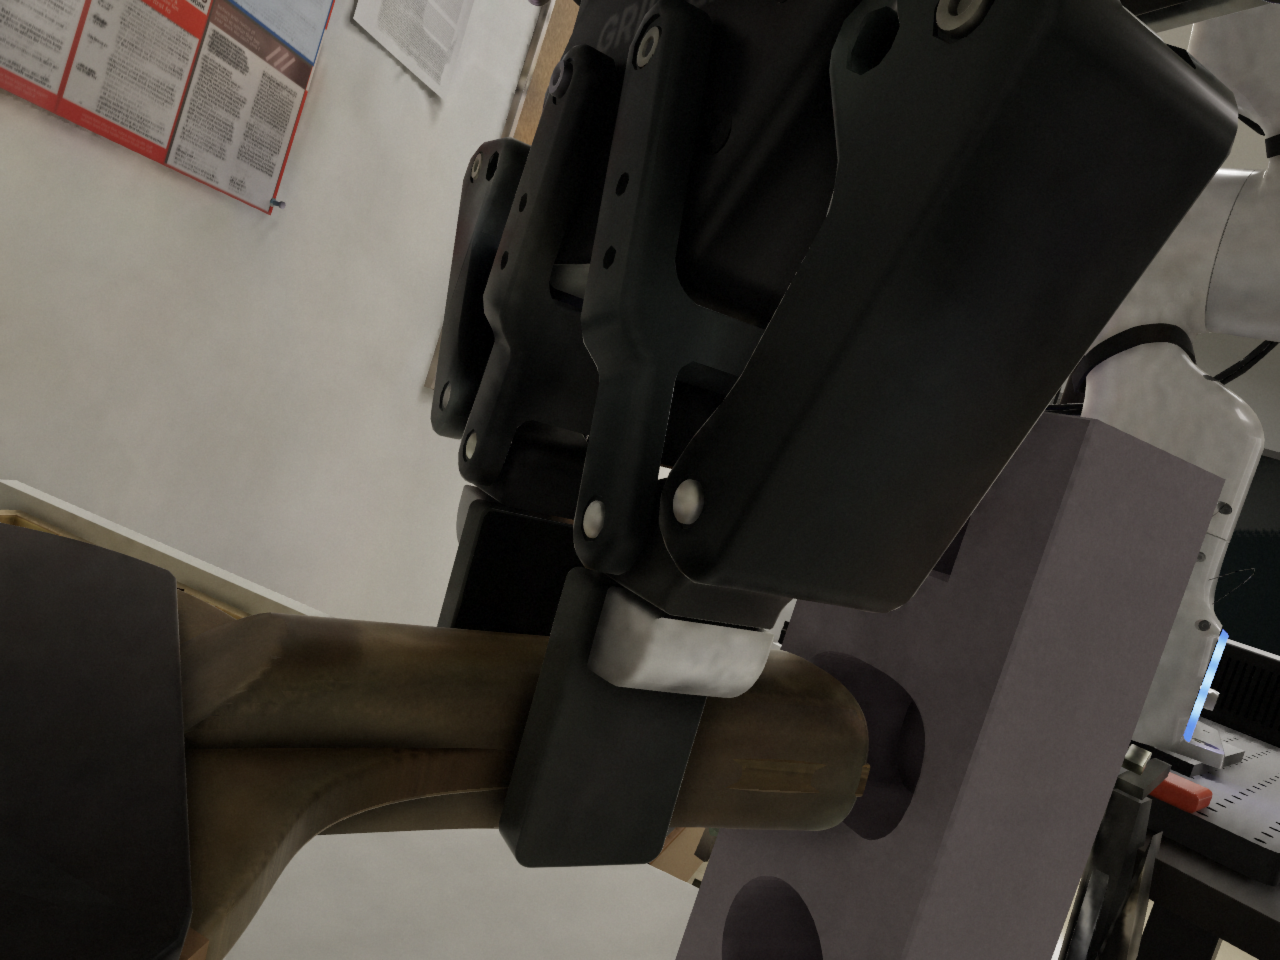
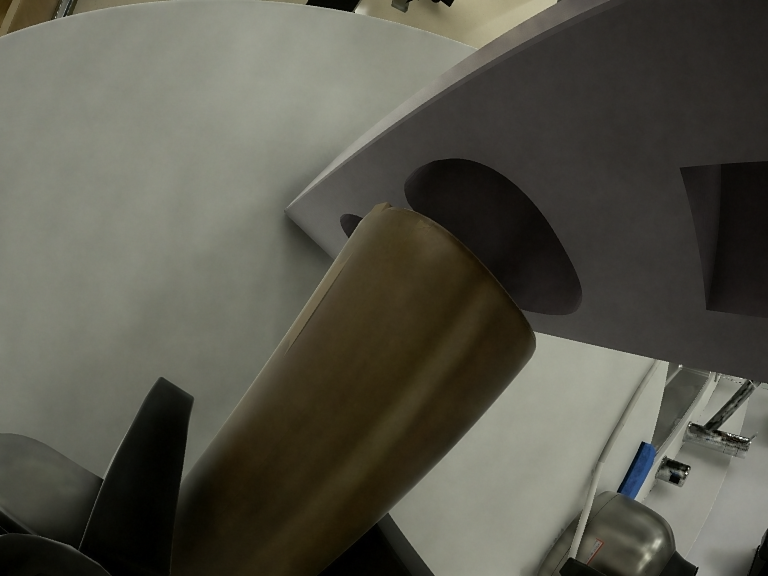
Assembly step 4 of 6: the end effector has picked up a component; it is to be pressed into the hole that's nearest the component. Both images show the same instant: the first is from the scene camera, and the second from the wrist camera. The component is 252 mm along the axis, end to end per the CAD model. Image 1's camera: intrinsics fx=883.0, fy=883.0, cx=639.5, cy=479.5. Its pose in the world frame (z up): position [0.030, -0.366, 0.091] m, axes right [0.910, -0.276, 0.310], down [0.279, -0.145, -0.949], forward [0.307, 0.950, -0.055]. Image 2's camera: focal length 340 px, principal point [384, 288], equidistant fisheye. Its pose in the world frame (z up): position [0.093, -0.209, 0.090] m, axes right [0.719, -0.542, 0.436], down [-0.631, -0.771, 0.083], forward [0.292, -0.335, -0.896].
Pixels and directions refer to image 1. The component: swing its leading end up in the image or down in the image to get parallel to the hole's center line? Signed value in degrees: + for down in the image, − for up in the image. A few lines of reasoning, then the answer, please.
Leading end at [804, 735]
50 mm back along its center line: [548, 729]
If it were straight, that would be at [553, 698]
The difference has a component of 31.0 px down in the image
At about 6.89 px/mm, that's 31.0 / 6.89 = 4.5 mm
Its rear end leans asin(4.5 / 50) = 5° that way, so its leading end points up in the image
Final answer: 5

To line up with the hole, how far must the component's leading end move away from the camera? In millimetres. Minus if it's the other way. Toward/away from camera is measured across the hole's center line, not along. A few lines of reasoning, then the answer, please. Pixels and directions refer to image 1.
Image 1: leading end at [804, 735], hole at [845, 739]
Image 2: leading end at [456, 278], hole at [492, 248]
Let g be the gap along the axis, d the offset away from image 1's camera, and s the offset downward in image 1
s ≈ 0.3 mm
In image 1 it looks 7.1 mm out along the axis: 0.72 g + 0.7 d = 7.1
In image 2 it looks 7.0 mm out along the axis: 0.87 g - 0.12 d + 0.48 s = 7.0
Solving: g = 8.1 mm, d = 1.8 mm
Final answer: -1.8

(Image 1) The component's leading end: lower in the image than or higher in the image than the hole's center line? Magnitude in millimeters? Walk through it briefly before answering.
Leading end at [804, 735], hole at [845, 739]
Gap along the axis ≈ 8.1 mm
Pushed straight in, it lands at [838, 740]
Its miss has a component of 1.6 px down in the image
Scale that way ≈ 5.71 px/mm
Offset = 1.6 / 5.71 = 0.3 mm
Final answer: lower, 0.3 mm
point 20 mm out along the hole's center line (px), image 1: [759, 727]
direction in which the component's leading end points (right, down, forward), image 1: [0.86, 0.16, 0.49]
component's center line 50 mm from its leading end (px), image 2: [262, 510]
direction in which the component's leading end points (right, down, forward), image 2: [0.63, -0.77, 0.14]
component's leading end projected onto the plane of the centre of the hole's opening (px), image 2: [483, 241]

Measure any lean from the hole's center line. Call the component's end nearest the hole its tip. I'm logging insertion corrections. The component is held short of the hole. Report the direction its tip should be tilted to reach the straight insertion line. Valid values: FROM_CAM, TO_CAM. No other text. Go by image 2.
FROM_CAM

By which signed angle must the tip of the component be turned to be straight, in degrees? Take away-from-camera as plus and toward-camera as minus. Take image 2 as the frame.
+5°
